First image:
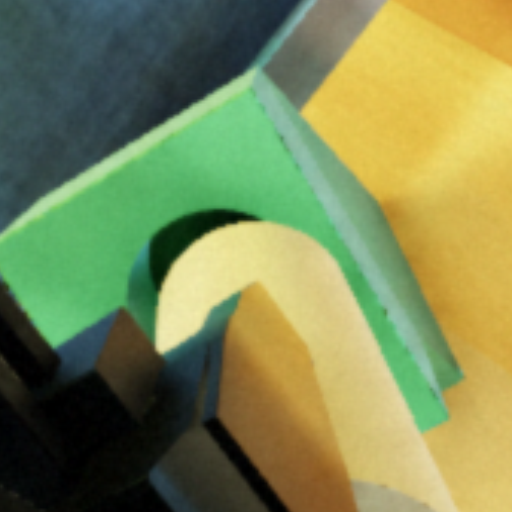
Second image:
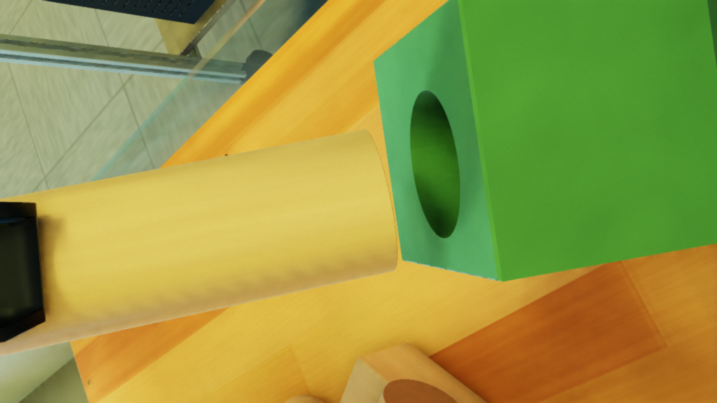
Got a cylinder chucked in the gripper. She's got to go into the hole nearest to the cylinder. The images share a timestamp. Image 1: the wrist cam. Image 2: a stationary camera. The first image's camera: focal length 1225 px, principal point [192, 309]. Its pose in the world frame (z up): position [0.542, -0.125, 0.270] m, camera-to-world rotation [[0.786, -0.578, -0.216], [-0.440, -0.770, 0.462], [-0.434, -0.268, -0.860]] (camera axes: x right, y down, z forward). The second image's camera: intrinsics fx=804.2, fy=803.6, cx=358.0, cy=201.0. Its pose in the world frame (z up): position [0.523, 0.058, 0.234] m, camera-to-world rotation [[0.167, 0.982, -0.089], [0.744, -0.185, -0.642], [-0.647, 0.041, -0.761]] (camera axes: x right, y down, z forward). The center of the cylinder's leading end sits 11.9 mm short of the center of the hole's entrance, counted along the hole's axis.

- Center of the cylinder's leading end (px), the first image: [254, 315]
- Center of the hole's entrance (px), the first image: [219, 301]
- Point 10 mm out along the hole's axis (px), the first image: [216, 317]
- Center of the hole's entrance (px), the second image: [433, 164]
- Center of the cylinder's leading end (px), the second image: [378, 200]
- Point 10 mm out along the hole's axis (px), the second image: [386, 171]
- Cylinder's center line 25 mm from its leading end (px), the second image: [257, 225]
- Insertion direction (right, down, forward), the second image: [0.97, -0.14, 0.21]
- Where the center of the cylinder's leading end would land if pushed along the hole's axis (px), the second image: [433, 192]
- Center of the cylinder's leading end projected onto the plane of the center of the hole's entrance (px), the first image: [256, 296]

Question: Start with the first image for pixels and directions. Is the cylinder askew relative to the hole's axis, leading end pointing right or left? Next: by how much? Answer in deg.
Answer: 5° left

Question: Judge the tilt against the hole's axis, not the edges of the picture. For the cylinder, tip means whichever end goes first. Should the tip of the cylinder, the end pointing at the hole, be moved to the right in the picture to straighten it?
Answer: Yes

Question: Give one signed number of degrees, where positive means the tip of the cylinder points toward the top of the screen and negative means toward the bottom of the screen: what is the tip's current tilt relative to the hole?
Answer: 2

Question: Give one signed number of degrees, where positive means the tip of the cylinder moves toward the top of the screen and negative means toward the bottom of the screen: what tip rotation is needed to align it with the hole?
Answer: -2

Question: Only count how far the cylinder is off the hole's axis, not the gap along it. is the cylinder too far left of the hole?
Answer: no

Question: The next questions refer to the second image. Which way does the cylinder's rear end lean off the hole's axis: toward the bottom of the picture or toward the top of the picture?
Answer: Down

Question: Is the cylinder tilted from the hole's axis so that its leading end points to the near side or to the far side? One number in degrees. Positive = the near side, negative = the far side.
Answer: 4
